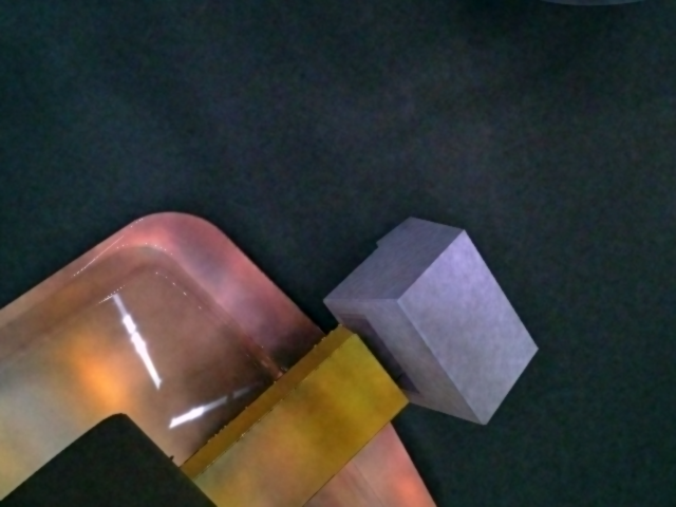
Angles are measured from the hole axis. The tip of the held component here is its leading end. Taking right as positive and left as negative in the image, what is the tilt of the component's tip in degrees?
5°
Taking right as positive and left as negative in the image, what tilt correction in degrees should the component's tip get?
-5°
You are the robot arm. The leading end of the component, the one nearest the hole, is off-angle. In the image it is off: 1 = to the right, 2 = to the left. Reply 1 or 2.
1
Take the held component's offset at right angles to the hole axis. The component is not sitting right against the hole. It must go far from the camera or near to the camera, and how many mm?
Far from the camera, by 2.3 mm.
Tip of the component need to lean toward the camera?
No
